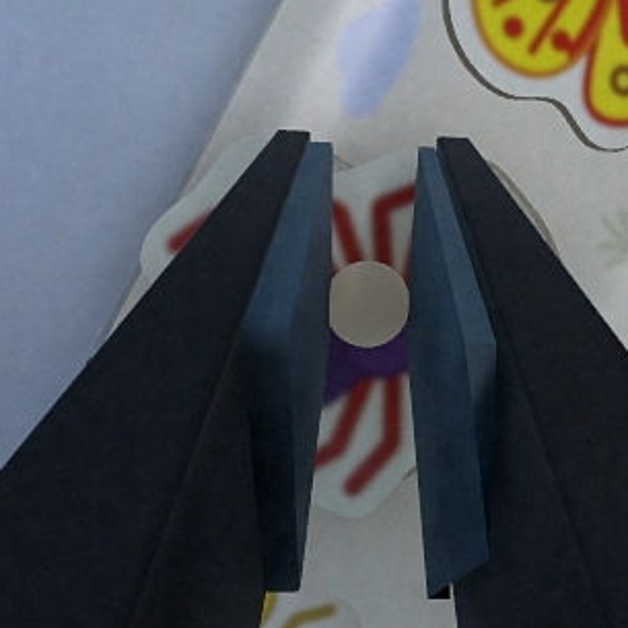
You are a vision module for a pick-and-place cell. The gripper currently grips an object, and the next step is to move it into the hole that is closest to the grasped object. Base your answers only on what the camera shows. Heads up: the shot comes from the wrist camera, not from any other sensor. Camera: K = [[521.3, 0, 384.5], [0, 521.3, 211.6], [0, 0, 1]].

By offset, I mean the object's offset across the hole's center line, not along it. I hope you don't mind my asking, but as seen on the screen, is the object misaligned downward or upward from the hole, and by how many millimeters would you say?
Upward, 1.2 mm
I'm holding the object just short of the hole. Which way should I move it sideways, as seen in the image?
Right.
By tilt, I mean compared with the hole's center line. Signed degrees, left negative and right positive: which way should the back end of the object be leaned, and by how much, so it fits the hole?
+10°
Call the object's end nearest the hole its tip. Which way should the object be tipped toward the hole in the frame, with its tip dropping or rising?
rising
